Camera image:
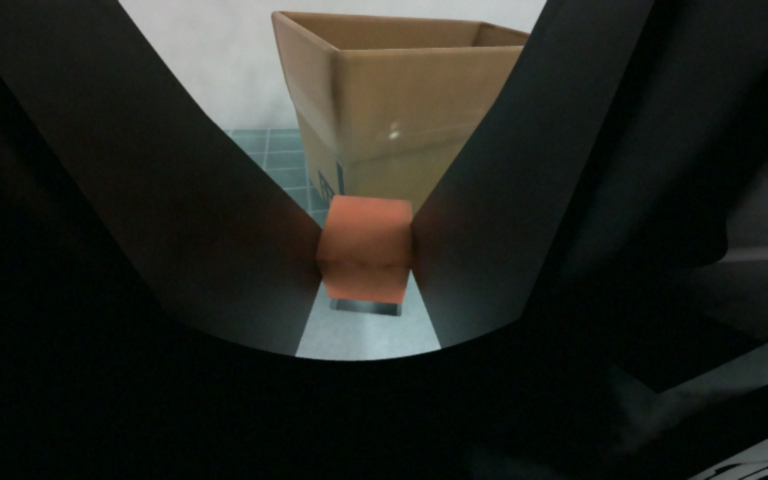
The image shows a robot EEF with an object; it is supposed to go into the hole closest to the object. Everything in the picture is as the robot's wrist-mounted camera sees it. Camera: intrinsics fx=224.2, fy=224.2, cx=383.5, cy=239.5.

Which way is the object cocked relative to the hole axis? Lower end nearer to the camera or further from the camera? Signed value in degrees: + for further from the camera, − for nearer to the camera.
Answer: +3
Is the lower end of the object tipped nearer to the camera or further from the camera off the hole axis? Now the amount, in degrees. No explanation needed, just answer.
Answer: 3 degrees further
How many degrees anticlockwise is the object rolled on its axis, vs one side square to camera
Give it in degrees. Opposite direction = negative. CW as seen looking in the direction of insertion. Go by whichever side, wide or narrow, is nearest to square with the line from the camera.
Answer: -9
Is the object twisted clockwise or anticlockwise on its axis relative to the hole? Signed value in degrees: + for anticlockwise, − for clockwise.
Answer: 0
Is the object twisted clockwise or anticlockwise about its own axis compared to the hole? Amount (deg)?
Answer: 0 degrees
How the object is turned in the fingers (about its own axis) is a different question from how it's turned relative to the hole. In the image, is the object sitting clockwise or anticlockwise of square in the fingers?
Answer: clockwise
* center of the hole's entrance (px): (369, 281)
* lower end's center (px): (369, 269)
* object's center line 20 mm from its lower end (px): (368, 247)
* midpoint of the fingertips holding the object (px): (364, 241)
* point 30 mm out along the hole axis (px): (371, 248)
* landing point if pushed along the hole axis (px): (368, 281)
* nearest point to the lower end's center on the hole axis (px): (370, 269)
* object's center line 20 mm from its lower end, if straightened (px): (371, 245)
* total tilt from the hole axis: 5 degrees
